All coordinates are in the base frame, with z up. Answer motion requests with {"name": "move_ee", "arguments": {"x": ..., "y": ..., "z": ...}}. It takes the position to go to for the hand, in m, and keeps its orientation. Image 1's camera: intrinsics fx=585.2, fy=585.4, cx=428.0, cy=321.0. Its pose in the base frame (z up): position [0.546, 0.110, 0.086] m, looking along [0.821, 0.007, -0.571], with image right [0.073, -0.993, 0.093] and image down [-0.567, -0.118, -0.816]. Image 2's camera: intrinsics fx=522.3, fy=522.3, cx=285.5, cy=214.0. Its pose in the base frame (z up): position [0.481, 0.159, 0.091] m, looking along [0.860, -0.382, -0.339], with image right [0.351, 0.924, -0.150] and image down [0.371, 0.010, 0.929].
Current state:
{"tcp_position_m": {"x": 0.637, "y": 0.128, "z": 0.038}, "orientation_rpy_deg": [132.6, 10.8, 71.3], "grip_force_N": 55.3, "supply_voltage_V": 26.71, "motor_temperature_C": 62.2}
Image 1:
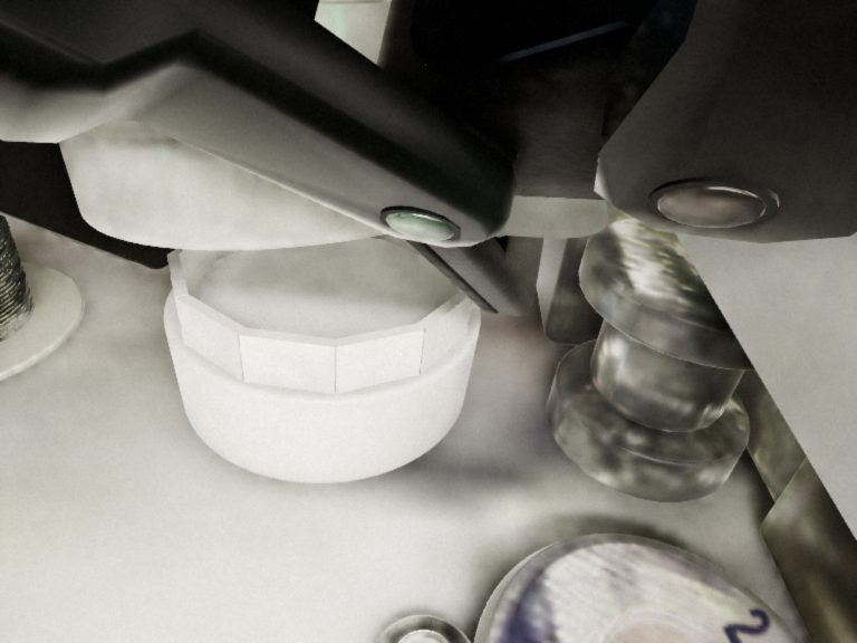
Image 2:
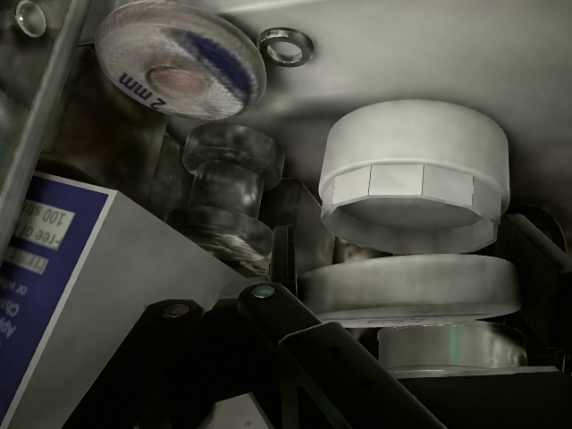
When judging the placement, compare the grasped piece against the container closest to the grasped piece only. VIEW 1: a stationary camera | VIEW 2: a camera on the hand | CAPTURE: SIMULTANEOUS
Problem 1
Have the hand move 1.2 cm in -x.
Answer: {"name": "move_ee", "arguments": {"x": 0.625, "y": 0.128, "z": 0.038}}
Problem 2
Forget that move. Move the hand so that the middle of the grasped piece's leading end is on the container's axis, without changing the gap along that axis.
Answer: {"name": "move_ee", "arguments": {"x": 0.648, "y": 0.128, "z": 0.038}}
